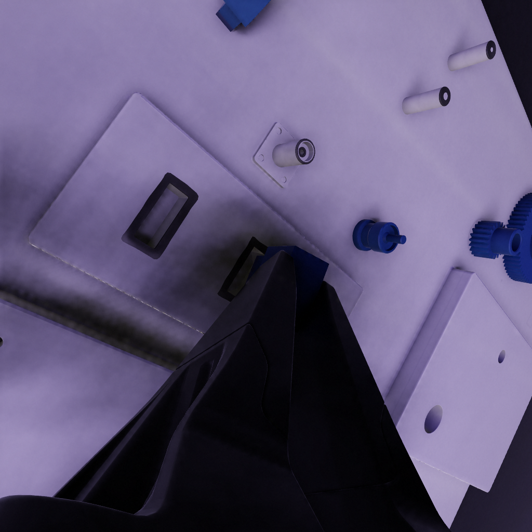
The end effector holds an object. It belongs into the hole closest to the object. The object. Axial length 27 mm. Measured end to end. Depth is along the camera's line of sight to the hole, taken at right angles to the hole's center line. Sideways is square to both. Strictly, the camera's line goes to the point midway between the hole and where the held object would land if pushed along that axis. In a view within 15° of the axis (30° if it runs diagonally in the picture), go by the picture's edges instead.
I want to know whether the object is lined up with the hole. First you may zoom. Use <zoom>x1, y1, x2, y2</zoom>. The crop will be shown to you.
<zoom>180, 210, 320, 350</zoom>
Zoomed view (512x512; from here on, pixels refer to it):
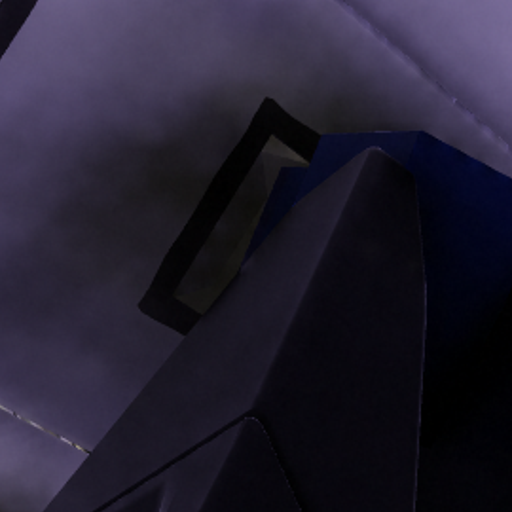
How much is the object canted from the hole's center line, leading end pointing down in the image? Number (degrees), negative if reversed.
5
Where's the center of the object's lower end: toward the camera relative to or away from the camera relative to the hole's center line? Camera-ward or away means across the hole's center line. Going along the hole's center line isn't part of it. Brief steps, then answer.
Leading end at (283, 266), hole at (259, 236)
Gap along the axis ≈ 8.2 mm
Pushed straight in, it lands at (241, 248)
Its miss has a component of 12.4 px toward the camera
Scale that way ≈ 8.82 px/mm
Offset = 12.4 / 8.82 = 1.4 mm
Final answer: toward
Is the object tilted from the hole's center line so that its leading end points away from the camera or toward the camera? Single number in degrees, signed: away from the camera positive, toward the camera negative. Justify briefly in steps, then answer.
Leading end at (283, 266)
20 mm back along its center line: (389, 286)
If it were straight, that would be at (410, 319)
The difference has a component of 29.4 px toward the camera
At about 10.14 px/mm, that's 29.4 / 10.14 = 2.9 mm
Its tail end leans asin(2.9 / 20) = 8° that way, so its leading end points away from the camera
Final answer: 8
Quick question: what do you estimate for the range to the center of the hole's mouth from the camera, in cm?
12.4 cm
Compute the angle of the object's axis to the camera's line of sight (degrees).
25 degrees
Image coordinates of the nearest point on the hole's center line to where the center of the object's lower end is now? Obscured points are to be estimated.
(302, 253)
